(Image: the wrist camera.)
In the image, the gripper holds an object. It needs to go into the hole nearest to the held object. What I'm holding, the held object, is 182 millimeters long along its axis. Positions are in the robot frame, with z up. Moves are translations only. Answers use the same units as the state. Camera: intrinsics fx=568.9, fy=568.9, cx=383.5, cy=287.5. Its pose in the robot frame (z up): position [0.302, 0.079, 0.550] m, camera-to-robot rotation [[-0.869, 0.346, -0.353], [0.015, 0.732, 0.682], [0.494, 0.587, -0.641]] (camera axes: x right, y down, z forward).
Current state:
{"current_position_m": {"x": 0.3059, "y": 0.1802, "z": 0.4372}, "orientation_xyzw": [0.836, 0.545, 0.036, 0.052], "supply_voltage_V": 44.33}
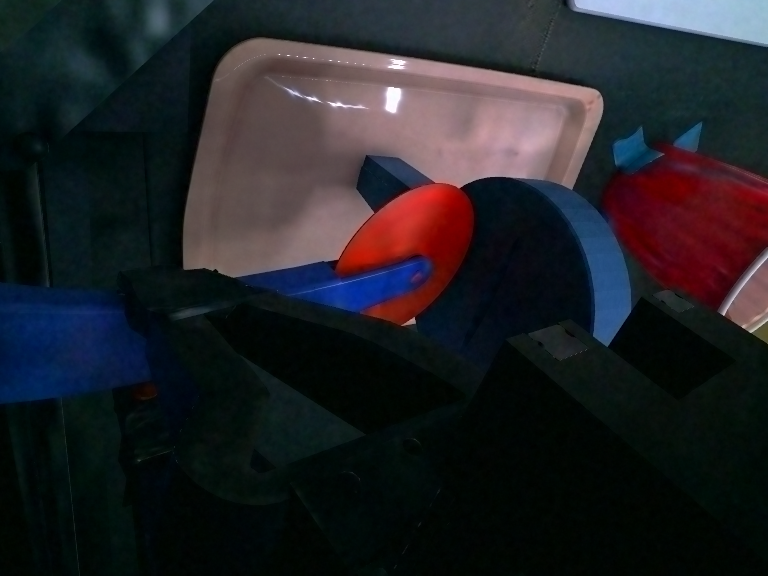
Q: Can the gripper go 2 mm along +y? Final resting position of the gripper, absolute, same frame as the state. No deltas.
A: {"x": 0.3059, "y": 0.1822, "z": 0.4372}

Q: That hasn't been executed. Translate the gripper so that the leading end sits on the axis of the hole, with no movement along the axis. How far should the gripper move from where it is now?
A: {"x": 0.0033, "y": 0.0087, "z": 0.0153}
